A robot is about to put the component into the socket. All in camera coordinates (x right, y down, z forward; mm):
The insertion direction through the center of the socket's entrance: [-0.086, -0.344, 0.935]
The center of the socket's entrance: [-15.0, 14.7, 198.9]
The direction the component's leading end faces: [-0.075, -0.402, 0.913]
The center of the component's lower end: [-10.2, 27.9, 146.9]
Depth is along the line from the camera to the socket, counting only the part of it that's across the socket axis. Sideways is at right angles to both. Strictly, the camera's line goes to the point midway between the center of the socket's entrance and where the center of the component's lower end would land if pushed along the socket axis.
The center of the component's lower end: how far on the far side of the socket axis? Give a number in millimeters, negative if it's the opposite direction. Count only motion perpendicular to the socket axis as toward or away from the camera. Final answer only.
-5.5

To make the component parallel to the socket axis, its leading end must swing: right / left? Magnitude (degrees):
left, 1°

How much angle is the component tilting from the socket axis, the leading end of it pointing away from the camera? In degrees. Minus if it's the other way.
-4
